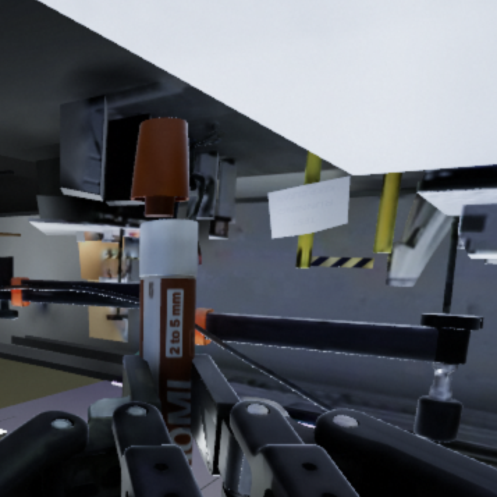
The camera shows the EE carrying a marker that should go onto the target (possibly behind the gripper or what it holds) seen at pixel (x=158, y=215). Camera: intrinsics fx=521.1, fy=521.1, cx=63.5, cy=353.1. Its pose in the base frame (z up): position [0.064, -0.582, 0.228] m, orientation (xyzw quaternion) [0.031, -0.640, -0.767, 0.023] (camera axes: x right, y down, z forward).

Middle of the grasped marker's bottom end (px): (168, 223)
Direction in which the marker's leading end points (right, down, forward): [0.00, -1.00, -0.09]
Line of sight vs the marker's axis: 81°
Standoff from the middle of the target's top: 2.7 mm
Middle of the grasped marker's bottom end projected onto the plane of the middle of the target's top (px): (169, 214)
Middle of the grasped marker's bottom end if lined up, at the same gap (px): (158, 224)
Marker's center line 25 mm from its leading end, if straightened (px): (164, 303)
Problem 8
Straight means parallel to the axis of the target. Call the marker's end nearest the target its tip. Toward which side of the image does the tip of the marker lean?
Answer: Left
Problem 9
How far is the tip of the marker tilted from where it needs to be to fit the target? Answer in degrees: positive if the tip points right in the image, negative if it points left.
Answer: -2°
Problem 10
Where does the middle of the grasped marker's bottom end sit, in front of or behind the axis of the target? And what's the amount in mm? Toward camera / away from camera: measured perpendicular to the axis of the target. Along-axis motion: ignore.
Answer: Hard to tell from this view: probably between 17.0 mm in front and 6.0 mm behind. I'd look again from closer, or from another side.
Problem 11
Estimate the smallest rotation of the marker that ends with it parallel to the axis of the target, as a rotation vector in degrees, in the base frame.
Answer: [-5, 1, 0]
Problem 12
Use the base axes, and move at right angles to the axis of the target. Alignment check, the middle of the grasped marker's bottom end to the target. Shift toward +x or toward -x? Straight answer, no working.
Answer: +x
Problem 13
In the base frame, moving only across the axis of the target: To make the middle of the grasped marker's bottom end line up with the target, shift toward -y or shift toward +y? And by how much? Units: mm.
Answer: 5.6 mm +y
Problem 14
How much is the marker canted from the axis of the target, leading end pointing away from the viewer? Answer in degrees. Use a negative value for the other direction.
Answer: 5
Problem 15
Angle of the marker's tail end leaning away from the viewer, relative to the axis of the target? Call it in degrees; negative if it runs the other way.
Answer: -5
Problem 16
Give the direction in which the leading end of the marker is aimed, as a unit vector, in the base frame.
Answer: [0.01, 0.09, -1.00]
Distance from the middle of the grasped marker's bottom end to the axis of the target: 5.9 mm
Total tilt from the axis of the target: 5°
